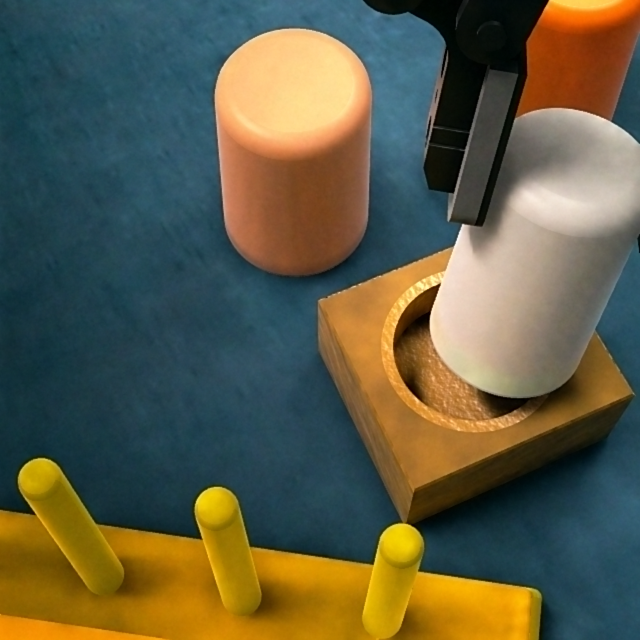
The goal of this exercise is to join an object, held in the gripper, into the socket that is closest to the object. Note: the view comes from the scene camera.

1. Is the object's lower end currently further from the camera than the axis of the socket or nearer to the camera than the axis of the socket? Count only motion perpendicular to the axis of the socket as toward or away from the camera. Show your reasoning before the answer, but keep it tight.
Lower end at (505, 334), socket at (470, 347)
Gap along the axis ≈ 4.2 mm
Pushed straight in, it lands at (502, 342)
Its miss has a component of 14.5 px further from the camera
Scale that way ≈ 3.8 px/mm
Offset = 14.5 / 3.8 = 3.8 mm
Answer: Further
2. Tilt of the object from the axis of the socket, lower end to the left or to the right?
Left
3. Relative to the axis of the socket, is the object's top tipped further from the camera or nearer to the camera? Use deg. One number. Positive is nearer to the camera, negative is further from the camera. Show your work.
Lower end at (505, 334)
50 mm back along its center line: (566, 182)
If it were straight, that would be at (542, 223)
The difference has a component of 49.7 px further from the camera
At about 4.31 px/mm, that's 49.7 / 4.31 = 11.5 mm
Its top leans asin(11.5 / 50) = 13° that way, so its lower end points nearer to the camera
Answer: -13
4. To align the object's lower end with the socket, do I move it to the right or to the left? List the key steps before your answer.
Lower end at (505, 334), socket at (470, 347)
Gap along the axis ≈ 4.2 mm
Pushed straight in, it lands at (502, 342)
Its miss has a component of 28.8 px to the right
Scale that way ≈ 4.28 px/mm
Offset = 28.8 / 4.28 = 6.7 mm
Answer: Left
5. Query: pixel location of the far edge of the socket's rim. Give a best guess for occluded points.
(491, 282)
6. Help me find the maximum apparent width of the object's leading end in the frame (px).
156 px
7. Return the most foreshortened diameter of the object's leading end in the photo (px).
118 px
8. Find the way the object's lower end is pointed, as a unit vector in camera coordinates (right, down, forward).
[-0.11, 0.61, 0.78]
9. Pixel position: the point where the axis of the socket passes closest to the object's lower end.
(473, 339)
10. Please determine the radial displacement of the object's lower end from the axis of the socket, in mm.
7.7 mm
